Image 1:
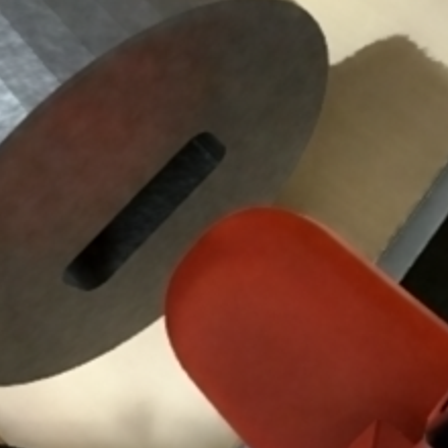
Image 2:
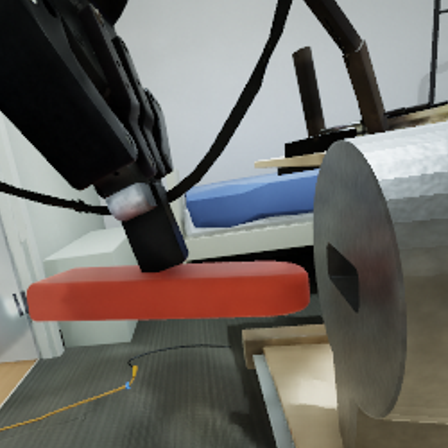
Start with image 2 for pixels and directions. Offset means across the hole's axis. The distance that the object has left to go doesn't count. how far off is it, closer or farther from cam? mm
closer, 2.5 mm
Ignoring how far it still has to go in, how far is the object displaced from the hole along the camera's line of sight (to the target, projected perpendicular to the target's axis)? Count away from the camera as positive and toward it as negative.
-2.5 mm
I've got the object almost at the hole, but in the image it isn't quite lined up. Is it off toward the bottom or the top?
bottom
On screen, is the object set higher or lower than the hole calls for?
lower
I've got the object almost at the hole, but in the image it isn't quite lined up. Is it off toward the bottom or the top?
bottom
